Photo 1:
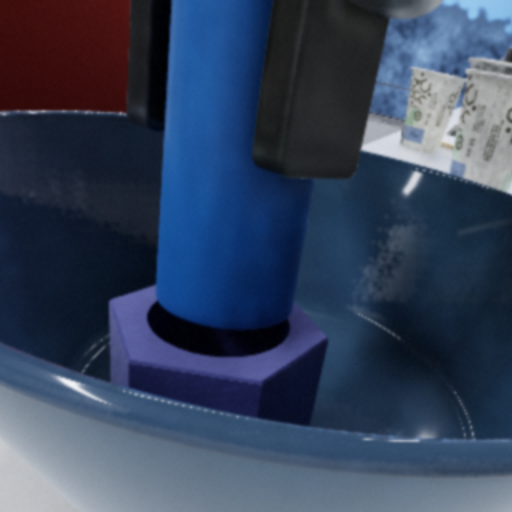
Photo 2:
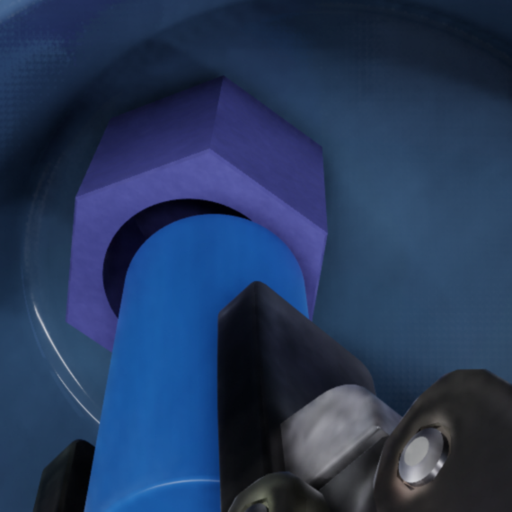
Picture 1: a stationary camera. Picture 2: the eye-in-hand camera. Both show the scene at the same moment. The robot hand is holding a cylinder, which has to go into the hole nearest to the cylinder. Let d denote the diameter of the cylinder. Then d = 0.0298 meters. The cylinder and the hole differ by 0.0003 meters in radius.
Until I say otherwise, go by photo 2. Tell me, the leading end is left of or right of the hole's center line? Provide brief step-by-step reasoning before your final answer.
Leading end at [214, 292], hole at [192, 280]
Gap along the axis ≈ 2.7 mm
Pushed straight in, it lands at [215, 283]
Its miss has a component of 23.5 px right
Scale that way ≈ 5.96 px/mm
Offset = 23.5 / 5.96 = 3.9 mm
Answer: right
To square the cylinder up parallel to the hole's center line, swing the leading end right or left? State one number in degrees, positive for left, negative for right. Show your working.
Leading end at [214, 292]
30 mm back along its center line: [211, 411]
If it were straight, that would be at [198, 409]
The difference has a component of 13.1 px right
At about 7.26 px/mm, that's 13.1 / 7.26 = 1.8 mm
Its tail end leans asin(1.8 / 30) = 3° that way, so its leading end points left
Answer: -3
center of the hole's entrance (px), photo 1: [221, 318]
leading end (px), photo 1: [226, 300]
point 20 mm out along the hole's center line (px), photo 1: [229, 232]
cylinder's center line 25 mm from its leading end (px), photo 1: [239, 188]
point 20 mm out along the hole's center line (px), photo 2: [180, 350]
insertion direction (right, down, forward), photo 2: [0.08, -0.34, 0.94]
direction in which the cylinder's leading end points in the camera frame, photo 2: [0.02, -0.35, 0.94]
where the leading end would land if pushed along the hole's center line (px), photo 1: [225, 310]
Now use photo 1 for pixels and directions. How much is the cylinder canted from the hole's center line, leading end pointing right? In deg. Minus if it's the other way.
-1
